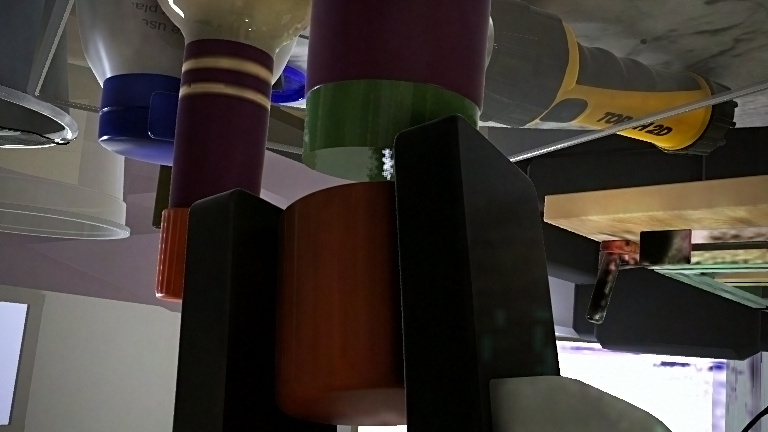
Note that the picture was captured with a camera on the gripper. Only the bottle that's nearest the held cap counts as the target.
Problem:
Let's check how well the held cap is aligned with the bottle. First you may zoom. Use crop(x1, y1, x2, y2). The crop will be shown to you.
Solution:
crop(140, 22, 550, 432)
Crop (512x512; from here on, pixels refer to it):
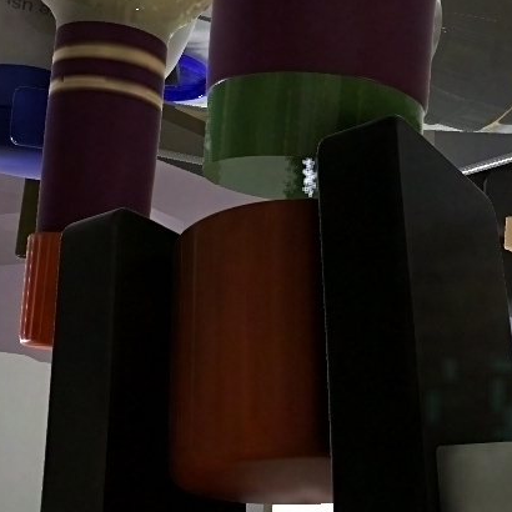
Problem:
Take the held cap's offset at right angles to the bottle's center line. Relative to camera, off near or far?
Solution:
Far
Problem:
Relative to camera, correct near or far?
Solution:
Near
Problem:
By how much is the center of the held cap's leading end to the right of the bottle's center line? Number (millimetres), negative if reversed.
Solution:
-1
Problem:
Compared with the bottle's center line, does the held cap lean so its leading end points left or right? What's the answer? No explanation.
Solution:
left
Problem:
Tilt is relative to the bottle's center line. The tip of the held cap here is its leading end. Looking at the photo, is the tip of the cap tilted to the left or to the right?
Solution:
To the left.
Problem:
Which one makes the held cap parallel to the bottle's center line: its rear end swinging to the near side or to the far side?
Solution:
far side
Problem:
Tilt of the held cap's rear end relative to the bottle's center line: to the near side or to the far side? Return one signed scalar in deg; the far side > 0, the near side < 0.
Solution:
-15.3
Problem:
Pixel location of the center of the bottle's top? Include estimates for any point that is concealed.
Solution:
(310, 183)
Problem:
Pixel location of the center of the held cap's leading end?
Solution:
(298, 252)
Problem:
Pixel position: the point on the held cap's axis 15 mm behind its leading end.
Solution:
(302, 406)
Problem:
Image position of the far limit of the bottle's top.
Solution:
(307, 205)
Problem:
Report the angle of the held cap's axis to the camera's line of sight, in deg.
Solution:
66.1
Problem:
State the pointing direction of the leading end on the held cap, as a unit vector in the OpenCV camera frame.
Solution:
[-0.03, -0.91, 0.41]
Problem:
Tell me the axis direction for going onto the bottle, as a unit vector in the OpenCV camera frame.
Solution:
[0.08, -0.98, 0.16]
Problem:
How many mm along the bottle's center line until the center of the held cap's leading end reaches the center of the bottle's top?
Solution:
6 mm
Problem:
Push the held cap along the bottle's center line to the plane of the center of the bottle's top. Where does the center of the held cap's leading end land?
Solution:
(304, 186)
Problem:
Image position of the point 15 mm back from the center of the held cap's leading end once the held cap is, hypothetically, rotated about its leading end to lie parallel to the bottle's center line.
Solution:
(285, 411)
